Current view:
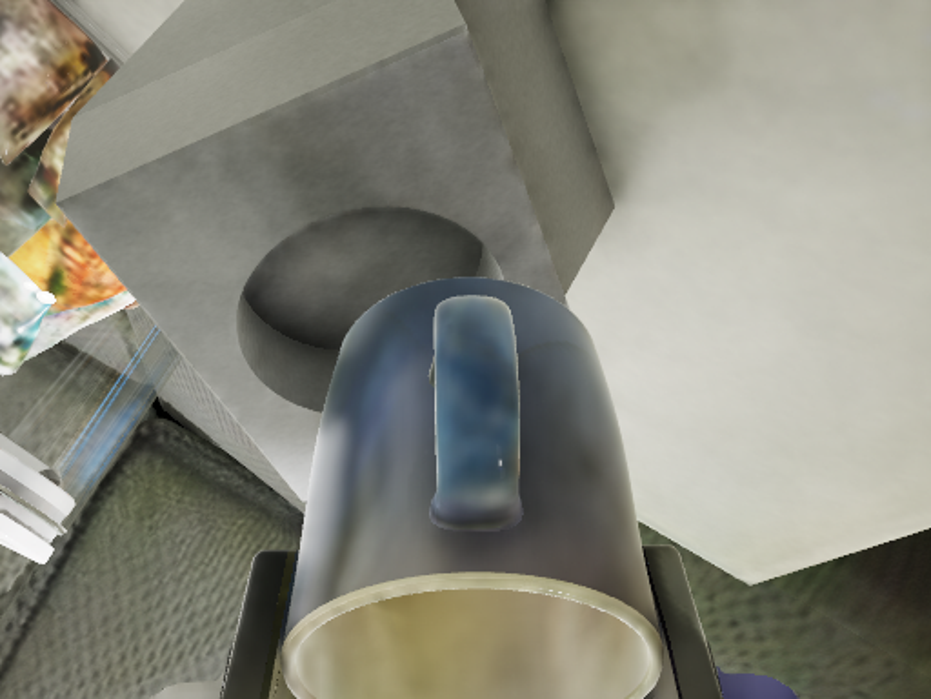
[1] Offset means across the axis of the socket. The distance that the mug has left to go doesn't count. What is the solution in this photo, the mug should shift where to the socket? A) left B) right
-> A
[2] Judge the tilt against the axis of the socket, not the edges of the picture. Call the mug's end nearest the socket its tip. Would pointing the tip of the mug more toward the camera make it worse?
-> Yes
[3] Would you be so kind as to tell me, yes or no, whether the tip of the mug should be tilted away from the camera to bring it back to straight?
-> Yes
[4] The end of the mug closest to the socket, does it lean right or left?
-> It leans right.
